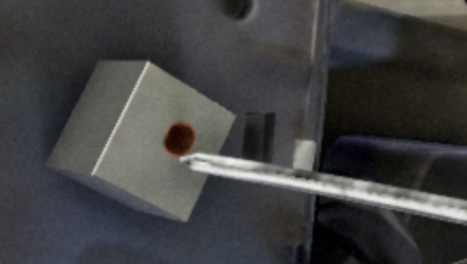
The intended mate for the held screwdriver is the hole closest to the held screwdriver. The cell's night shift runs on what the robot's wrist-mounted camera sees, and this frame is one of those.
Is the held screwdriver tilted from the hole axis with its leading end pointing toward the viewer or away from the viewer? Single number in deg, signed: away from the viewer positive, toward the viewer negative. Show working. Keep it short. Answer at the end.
If it were straight, the held screwdriver would be seen about 29° from end-on
It's seen about 43° from end-on
Its rear end leans 43 - 29 = 14° away from the viewer, so its leading end points toward the viewer
Final answer: -14
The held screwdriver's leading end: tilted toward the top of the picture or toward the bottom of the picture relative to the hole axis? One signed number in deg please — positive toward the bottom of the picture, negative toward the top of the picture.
-1
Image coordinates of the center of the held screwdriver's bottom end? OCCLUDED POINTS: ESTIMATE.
(180, 159)
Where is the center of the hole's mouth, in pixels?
(179, 139)
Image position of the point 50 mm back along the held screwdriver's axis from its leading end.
(358, 188)
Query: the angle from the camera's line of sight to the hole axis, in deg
29 degrees
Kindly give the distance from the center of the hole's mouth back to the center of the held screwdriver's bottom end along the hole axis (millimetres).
2.9 mm
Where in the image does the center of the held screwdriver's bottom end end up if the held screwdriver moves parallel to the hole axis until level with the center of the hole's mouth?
(174, 158)
